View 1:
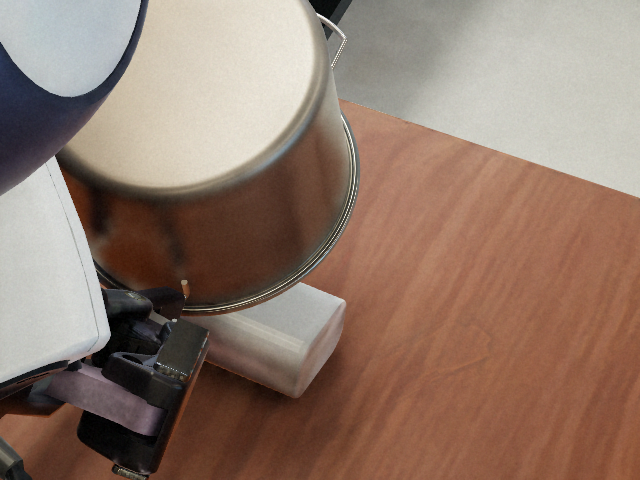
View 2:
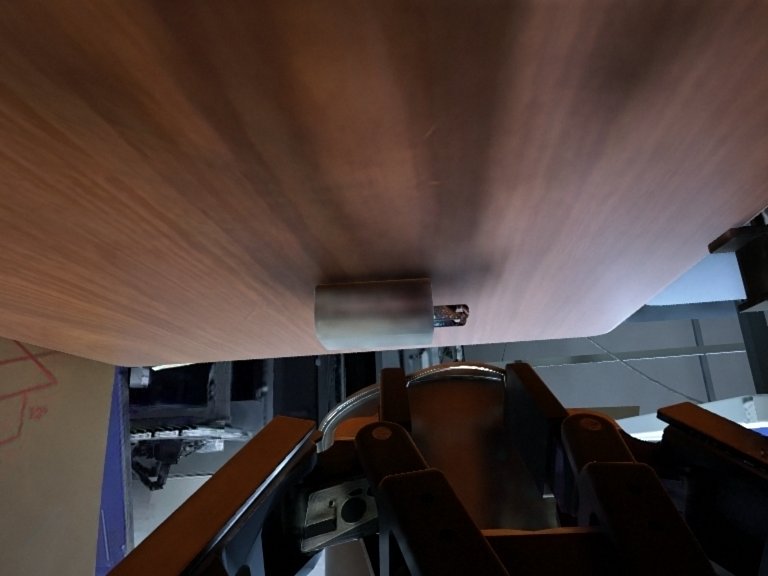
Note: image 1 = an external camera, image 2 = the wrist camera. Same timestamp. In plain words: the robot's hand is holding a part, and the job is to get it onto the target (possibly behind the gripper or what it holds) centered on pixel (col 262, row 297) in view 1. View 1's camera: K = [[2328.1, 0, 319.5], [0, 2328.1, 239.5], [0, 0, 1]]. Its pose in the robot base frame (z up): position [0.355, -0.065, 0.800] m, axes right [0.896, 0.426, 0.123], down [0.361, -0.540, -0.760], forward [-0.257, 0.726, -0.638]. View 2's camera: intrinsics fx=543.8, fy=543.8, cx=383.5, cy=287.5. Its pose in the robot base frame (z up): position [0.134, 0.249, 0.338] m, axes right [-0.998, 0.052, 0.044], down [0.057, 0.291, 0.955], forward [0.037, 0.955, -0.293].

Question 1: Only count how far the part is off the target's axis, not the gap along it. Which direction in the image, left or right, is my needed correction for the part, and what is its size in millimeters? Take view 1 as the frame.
Right, 21.4 mm

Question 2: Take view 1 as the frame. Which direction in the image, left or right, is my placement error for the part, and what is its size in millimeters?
Left, 21.4 mm

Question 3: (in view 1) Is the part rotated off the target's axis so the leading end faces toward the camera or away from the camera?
Away

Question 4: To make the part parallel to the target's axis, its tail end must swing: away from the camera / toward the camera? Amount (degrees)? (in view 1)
22° away

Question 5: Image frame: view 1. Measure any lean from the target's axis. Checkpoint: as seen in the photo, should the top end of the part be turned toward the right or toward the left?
right

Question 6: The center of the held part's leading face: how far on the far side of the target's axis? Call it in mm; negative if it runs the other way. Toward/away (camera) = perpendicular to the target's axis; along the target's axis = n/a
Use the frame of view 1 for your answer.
+7.8

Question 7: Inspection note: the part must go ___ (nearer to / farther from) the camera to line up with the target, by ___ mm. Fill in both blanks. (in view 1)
Nearer to, 7.8 mm
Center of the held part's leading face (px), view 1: (211, 183)
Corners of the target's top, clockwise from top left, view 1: (218, 246), (346, 298), (307, 350), (177, 296)
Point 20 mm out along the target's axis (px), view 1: (268, 251)
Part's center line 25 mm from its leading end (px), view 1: (199, 142)
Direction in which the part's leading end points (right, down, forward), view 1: [0.10, 0.49, 0.87]
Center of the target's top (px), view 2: (377, 342)
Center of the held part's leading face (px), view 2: (437, 434)
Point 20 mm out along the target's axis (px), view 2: (379, 390)
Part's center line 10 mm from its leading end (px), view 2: (441, 458)
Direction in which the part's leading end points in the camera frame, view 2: [-0.06, -0.75, 0.66]
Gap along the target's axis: 38.7 mm
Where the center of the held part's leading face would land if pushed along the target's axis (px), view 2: (431, 339)
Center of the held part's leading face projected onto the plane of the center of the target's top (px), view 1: (200, 273)

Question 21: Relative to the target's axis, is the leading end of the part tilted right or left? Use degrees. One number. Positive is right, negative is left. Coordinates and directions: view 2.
-2

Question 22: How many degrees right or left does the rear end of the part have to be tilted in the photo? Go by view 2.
2° left.

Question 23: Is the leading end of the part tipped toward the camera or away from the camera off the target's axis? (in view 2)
Away

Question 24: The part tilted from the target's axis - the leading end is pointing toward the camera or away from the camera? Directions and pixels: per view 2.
Away
